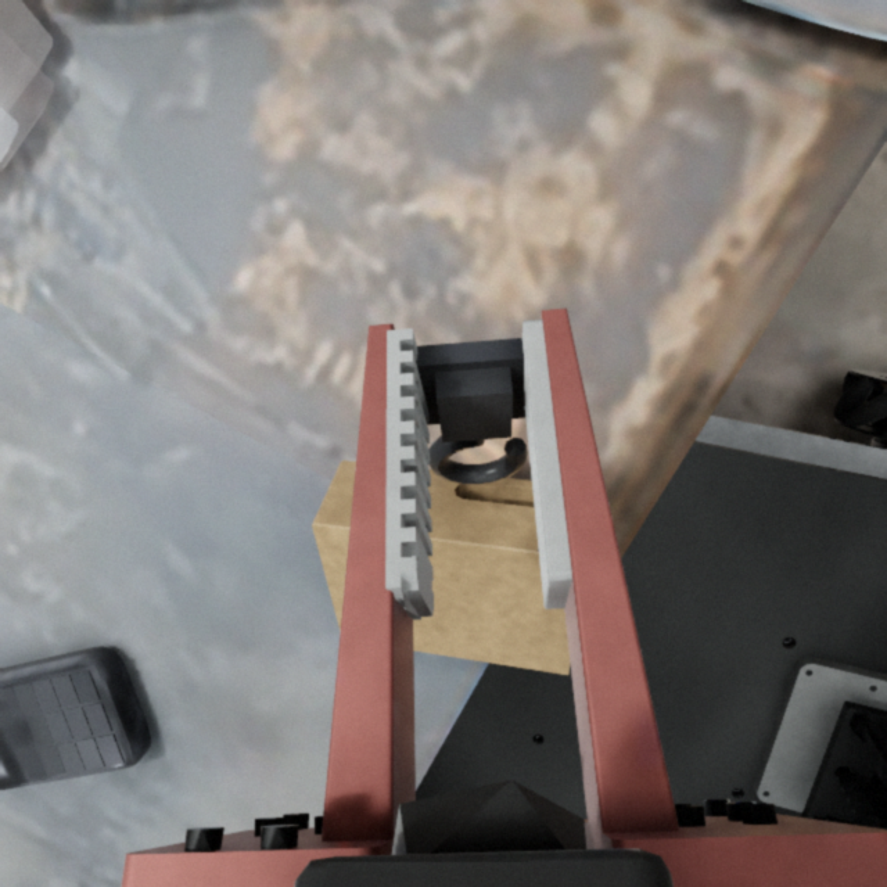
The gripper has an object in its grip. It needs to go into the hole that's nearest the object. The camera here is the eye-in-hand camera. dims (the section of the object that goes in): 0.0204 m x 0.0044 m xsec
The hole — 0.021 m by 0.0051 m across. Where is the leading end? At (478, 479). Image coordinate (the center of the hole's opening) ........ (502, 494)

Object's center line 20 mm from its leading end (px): (475, 431)
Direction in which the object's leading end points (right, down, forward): [0.07, 0.49, 0.87]
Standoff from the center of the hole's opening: 0.0052 m
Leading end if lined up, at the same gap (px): (502, 478)
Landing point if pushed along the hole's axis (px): (478, 495)

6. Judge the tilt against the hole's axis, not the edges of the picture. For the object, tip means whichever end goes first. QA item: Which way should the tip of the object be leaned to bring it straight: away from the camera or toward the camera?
The tip should be leaned 19° toward the camera.

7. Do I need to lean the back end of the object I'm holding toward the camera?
No.

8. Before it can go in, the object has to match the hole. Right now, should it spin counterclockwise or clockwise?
clockwise

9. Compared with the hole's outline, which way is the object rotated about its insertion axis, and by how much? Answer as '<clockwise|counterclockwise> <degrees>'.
counterclockwise 13
